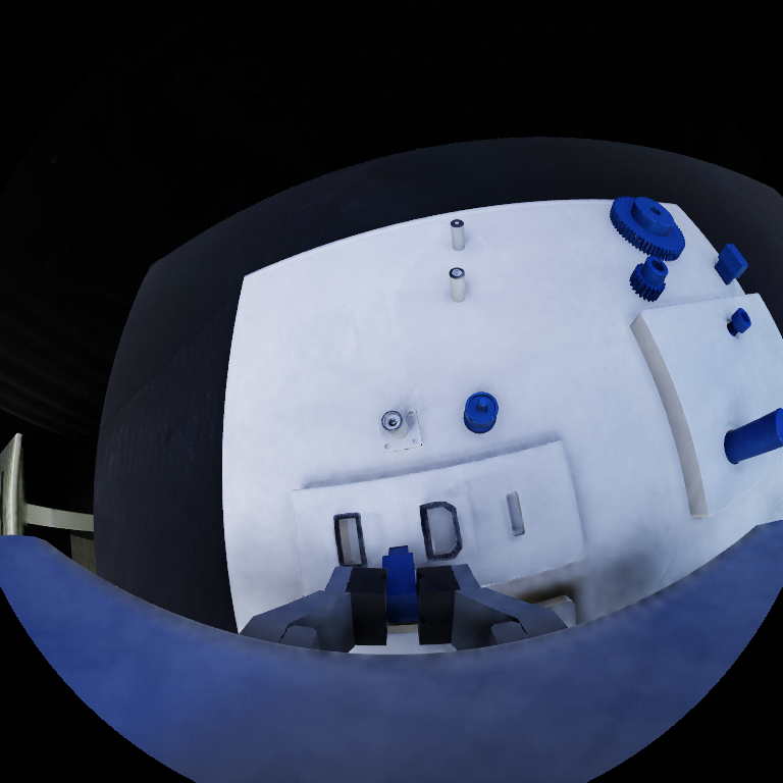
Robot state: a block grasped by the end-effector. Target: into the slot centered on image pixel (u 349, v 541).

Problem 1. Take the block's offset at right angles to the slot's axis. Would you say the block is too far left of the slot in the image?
No
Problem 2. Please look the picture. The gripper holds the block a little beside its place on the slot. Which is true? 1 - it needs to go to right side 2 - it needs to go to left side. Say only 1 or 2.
2
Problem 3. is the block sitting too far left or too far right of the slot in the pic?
too far right
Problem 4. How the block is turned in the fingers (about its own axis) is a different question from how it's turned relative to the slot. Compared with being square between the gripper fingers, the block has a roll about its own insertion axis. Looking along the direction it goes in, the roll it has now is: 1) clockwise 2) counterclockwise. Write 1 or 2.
2
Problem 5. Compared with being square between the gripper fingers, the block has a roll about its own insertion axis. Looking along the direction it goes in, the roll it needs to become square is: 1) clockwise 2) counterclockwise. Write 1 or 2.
1
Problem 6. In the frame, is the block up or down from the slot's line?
It's down from the line in the frame.
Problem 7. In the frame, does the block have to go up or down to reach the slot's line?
It has to go up in the frame.
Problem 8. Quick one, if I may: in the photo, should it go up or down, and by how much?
Up, 7.9 mm
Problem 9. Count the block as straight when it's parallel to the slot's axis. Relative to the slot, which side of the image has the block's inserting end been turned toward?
Left
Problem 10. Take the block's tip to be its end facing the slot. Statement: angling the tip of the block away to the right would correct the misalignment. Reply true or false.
true
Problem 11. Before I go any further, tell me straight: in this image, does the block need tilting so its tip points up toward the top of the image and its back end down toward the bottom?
No
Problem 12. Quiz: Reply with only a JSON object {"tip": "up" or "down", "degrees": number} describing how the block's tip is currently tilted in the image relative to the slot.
{"tip": "up", "degrees": 14}
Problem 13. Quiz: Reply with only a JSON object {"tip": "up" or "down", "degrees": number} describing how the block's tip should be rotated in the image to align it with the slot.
{"tip": "down", "degrees": 14}
